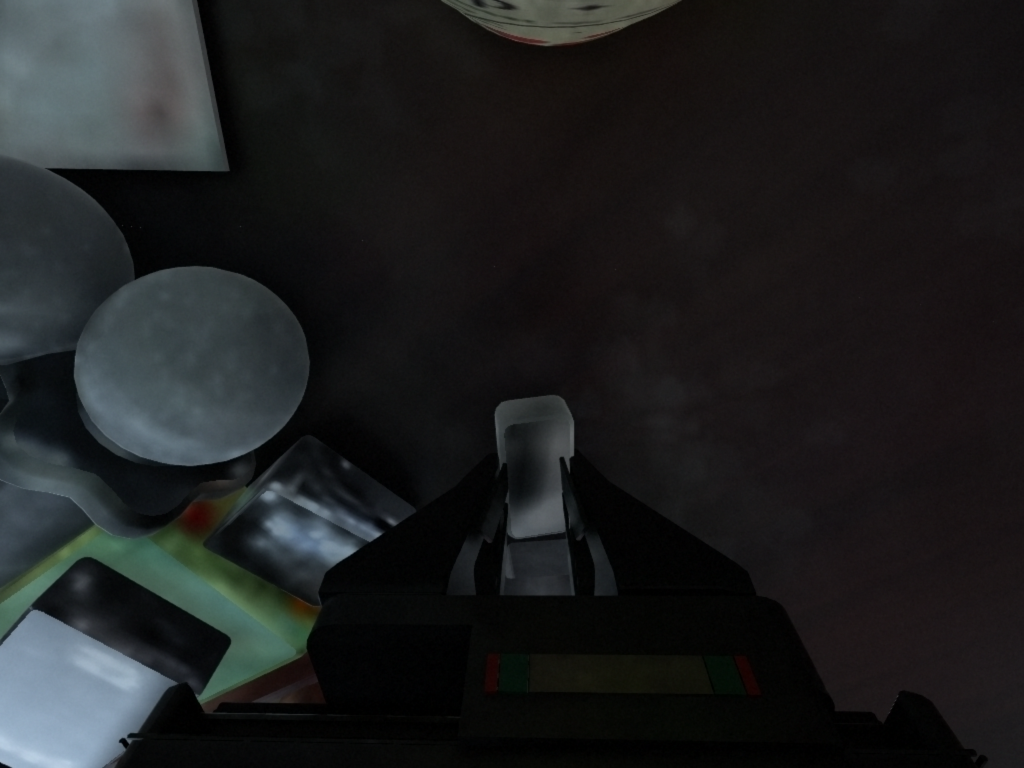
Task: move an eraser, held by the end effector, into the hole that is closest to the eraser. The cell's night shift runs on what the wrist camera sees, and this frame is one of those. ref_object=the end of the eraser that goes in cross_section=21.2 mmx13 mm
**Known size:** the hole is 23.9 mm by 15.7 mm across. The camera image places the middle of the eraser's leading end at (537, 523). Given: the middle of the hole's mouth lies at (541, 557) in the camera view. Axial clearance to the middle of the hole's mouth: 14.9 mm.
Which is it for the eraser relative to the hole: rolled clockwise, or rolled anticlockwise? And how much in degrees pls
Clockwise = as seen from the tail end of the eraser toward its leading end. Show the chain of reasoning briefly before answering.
Across its leading end, its midline runs from (508, 527) to (566, 519)
Matched to the hole, that would run from (507, 524) to (567, 523)
So it's rolled about 10° anticlockwise
Answer: anticlockwise, 10°
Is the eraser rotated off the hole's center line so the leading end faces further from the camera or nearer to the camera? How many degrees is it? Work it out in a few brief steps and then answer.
If it were straight, the eraser would be seen about 48° from end-on
It's seen about 49° from end-on
Its tail end leans 49 - 48 = 1° further from the camera, so its leading end points nearer to the camera
Answer: nearer, 1°
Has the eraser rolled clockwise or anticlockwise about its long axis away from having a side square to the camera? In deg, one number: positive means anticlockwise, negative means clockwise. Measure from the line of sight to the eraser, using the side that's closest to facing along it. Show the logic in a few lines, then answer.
Across its leading end, its midline runs from (508, 527) to (566, 519)
Square to the camera, that would run from (507, 524) to (567, 522)
So it's rolled about 8° anticlockwise
Answer: 8
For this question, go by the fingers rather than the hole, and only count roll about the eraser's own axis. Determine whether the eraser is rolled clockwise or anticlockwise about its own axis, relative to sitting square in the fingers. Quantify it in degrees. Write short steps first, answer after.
Across its leading end, its midline runs from (508, 527) to (566, 519)
Square in the fingers, that would run from (507, 524) to (567, 523)
So it's rolled about 10° anticlockwise
Answer: anticlockwise, 10°
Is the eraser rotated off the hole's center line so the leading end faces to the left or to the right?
left
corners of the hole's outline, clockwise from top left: (507, 543), (576, 538), (579, 574), (505, 578)
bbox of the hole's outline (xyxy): [505, 538, 579, 578]
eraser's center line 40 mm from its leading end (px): (532, 413)
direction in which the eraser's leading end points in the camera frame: [0.06, 0.90, 0.43]
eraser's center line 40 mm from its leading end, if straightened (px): (522, 415)
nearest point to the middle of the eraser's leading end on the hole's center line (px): (536, 523)
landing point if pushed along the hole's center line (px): (542, 558)
